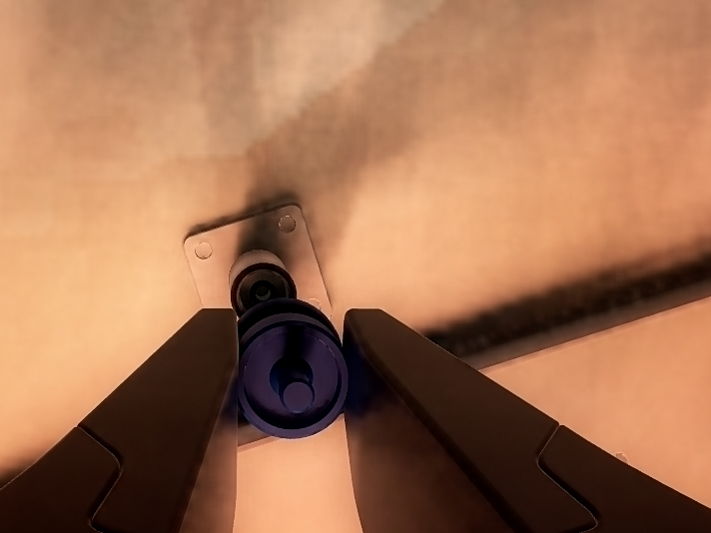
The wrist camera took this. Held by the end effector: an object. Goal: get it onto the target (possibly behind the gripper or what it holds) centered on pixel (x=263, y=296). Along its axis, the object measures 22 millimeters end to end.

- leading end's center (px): (283, 354)
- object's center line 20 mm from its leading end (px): (296, 392)
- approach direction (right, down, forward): [-0.04, -0.07, 1.00]
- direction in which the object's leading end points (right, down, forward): [-0.04, -0.05, 1.00]
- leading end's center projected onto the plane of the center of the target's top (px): (282, 352)

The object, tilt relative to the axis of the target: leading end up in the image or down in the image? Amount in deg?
down, 1.3°

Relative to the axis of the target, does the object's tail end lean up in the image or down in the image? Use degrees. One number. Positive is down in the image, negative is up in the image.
-1.3

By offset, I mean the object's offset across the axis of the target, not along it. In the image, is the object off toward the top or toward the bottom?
Bottom
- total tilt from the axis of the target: 1.3°
